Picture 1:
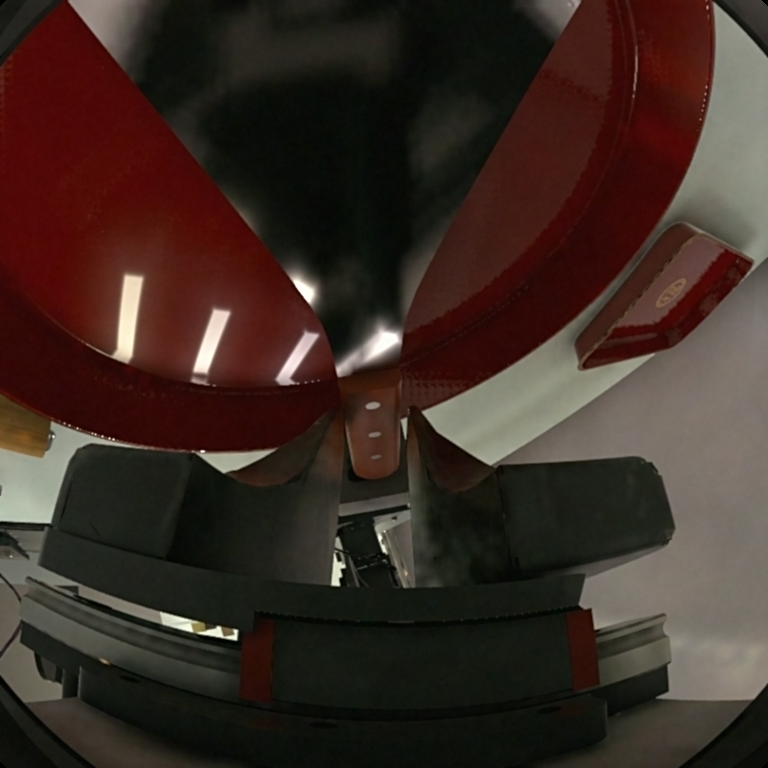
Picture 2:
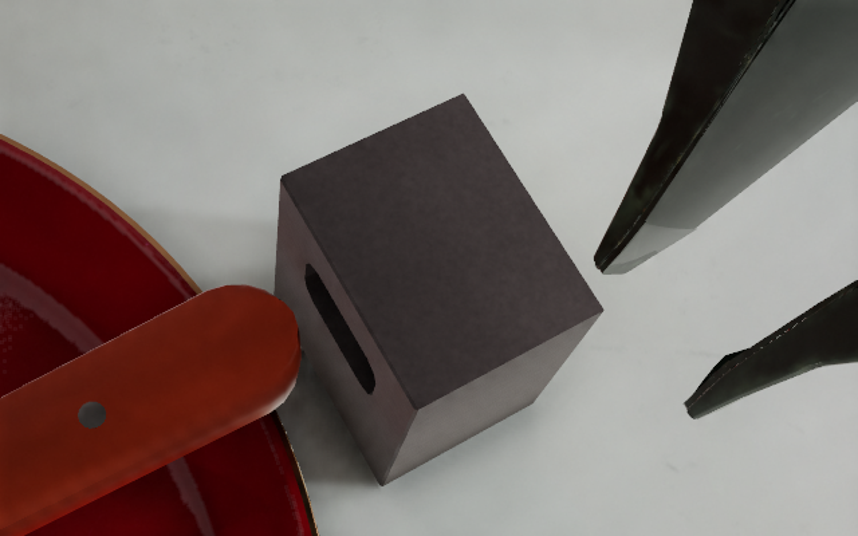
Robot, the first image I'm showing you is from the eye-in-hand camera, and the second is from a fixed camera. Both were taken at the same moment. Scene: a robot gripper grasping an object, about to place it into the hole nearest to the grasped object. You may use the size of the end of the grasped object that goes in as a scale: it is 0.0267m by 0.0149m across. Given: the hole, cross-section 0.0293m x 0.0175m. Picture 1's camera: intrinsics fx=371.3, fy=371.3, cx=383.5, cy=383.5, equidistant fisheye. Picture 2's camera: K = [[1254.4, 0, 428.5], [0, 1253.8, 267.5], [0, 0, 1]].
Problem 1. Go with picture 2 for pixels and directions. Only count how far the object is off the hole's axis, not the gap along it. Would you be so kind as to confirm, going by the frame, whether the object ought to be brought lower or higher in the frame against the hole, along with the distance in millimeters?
Lower, 5 mm

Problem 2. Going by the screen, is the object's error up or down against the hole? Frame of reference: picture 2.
The error is up on the screen.

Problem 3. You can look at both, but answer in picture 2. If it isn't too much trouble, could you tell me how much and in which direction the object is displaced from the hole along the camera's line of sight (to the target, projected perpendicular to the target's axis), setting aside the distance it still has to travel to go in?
3 mm toward the camera

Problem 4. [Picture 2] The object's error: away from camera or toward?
Toward the camera.

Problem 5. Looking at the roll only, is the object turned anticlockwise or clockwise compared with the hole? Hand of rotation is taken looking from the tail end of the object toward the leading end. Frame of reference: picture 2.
clockwise

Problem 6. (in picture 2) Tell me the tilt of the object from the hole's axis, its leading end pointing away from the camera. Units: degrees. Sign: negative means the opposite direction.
0
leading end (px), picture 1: (375, 467)
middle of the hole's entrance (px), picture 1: (368, 466)
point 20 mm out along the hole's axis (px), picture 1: (367, 456)
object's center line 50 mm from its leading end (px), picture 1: (373, 437)
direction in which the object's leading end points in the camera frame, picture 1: [0.00, 0.49, 0.87]
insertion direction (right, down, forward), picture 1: [-0.01, 0.49, 0.87]
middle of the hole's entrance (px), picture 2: (339, 329)
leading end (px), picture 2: (292, 324)
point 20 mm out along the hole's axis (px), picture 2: (252, 373)
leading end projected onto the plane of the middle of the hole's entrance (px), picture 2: (330, 305)
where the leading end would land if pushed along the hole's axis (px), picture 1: (376, 470)
